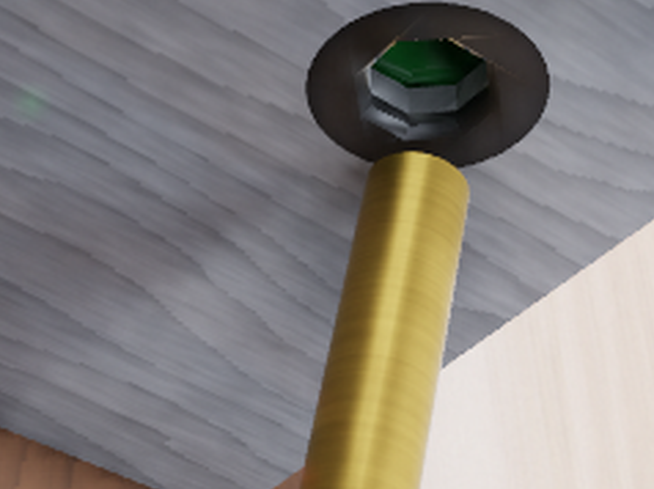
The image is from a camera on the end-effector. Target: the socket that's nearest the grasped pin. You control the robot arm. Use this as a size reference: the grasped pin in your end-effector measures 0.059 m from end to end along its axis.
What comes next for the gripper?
Swing the grasped pin's rear end 8° to the right, pivoting on its leading end. Shift the grasped pin 1 mm to the right and 8 mm toward the viewer. Then slide it straight in.
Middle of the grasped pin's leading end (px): (418, 182)
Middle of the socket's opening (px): (428, 89)
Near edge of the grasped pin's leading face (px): (418, 146)
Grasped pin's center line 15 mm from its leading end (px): (388, 337)
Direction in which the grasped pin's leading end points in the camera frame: [0.17, -0.74, 0.65]
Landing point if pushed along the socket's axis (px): (418, 161)
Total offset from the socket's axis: 8 mm
